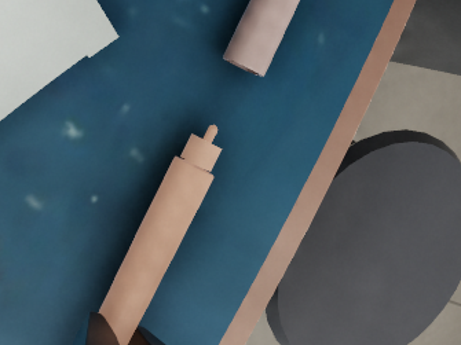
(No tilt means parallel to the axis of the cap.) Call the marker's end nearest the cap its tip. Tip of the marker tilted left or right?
Right

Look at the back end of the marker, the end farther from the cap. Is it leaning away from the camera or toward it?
Toward it

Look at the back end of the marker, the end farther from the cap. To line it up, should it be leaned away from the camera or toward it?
Away
